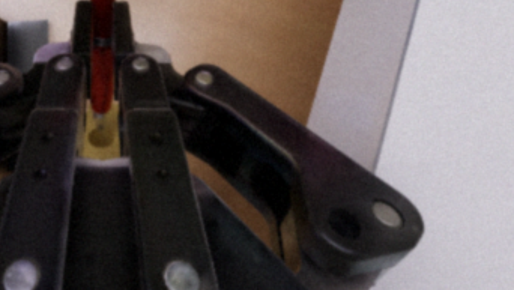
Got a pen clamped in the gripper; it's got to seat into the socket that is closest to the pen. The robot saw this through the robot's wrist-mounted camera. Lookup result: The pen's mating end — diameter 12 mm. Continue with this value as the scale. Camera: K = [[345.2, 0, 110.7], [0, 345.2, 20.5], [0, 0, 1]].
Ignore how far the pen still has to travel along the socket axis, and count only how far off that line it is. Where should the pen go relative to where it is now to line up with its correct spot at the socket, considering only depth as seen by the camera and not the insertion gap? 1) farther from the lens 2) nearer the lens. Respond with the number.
2
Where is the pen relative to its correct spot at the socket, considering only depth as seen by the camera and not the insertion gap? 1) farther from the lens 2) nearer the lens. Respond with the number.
1
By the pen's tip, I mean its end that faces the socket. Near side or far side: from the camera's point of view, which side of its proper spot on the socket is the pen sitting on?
Far side
